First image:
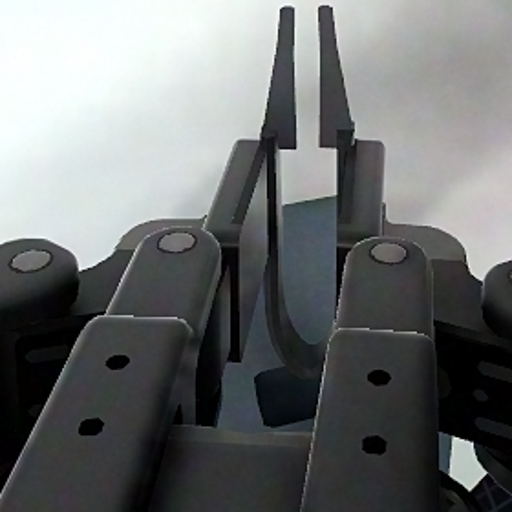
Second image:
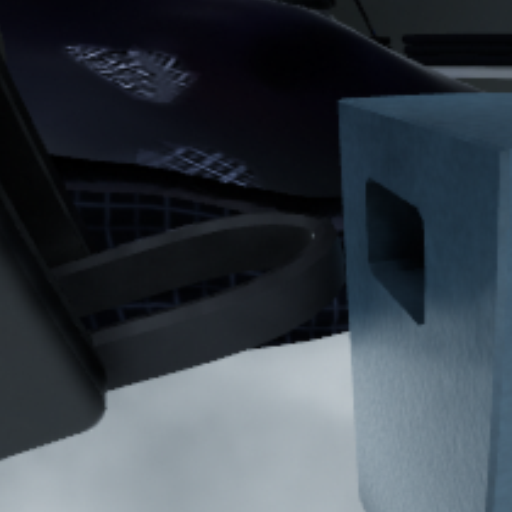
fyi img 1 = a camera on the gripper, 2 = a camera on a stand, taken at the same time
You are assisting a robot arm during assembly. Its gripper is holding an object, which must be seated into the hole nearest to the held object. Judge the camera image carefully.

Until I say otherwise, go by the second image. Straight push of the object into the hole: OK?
Not yet. Swing the object's rear end 8° toward the top of the picture and 4° to the near side, pivoting on its leading end. Twist it 20° counterclockwise, as seen from its rear end. Then slide it straight in.
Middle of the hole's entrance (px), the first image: (311, 388)
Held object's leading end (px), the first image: (310, 367)
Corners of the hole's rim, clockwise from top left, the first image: (251, 373), (354, 349), (373, 403), (263, 430)
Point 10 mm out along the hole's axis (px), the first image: (311, 353)
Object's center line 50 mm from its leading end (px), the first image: (307, 144)
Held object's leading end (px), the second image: (340, 250)
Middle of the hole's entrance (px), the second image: (392, 245)
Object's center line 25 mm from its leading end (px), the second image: (130, 309)
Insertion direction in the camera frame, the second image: [0.96, -0.15, 0.24]
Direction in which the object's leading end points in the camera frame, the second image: [0.95, -0.27, 0.15]
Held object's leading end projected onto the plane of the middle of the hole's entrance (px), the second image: (392, 244)
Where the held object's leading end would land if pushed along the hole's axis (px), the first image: (310, 389)
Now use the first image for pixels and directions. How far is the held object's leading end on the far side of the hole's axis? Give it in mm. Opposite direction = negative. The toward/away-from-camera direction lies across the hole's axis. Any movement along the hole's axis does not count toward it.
-0.3
